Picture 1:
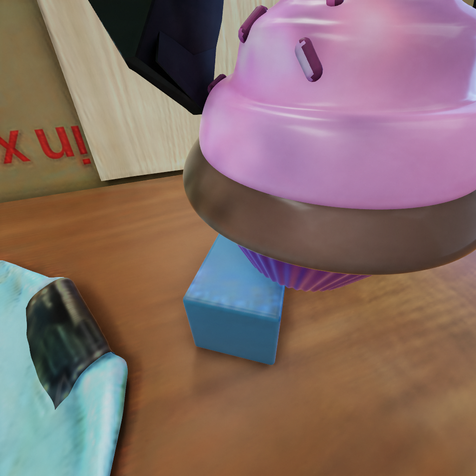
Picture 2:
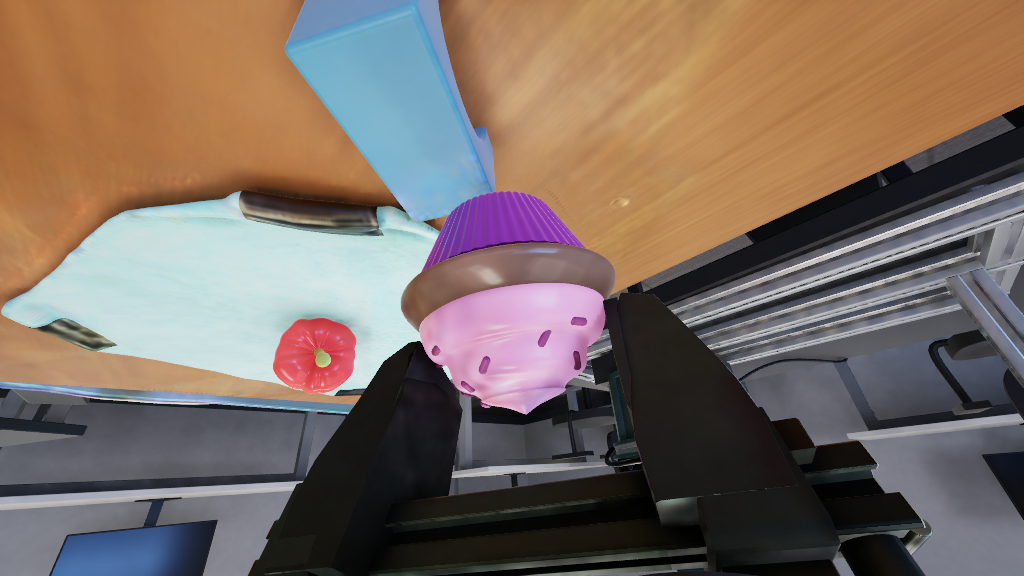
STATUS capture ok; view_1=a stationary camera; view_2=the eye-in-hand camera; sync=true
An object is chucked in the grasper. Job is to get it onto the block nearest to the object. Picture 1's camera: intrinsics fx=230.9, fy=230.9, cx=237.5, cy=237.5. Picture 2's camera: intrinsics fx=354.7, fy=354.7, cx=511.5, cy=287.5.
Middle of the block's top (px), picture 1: (249, 246)
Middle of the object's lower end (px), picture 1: (300, 246)
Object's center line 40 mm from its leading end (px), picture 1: (344, 62)
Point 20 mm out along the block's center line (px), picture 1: (250, 200)
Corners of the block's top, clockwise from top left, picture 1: (232, 205), (294, 211), (281, 320), (180, 299)
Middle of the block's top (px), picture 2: (414, 147)
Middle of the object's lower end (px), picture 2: (498, 222)
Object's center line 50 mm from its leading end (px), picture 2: (524, 404)
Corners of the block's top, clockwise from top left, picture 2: (279, 51), (414, 4), (497, 206), (414, 225)
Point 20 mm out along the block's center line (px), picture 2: (409, 202)
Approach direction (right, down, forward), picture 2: [-0.08, -0.87, 0.48]
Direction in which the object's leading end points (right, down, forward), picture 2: [-0.14, -0.91, 0.38]
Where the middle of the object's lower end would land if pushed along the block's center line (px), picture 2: (495, 178)
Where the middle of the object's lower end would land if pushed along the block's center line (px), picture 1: (293, 288)

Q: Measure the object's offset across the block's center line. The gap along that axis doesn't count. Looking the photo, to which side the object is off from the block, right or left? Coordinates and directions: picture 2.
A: Right

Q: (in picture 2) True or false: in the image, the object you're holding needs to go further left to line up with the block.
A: True

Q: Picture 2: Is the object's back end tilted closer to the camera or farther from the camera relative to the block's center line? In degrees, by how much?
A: Farther, 6°

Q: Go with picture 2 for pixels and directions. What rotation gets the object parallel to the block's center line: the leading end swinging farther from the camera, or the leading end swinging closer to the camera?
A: Farther

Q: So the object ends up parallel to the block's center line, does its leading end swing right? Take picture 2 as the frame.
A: Yes

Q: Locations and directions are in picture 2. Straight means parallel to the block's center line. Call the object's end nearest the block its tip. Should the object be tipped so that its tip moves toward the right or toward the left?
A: Its tip should move toward the right.

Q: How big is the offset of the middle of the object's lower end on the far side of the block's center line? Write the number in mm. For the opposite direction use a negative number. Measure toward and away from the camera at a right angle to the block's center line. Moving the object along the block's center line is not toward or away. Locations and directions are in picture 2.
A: +10.0

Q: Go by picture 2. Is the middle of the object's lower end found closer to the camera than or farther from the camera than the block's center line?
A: Farther

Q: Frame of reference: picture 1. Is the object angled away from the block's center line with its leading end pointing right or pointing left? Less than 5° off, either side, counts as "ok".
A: ok

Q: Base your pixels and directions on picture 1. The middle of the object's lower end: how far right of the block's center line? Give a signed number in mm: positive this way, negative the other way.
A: +16.0

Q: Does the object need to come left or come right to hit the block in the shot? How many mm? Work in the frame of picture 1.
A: Left, 16.0 mm
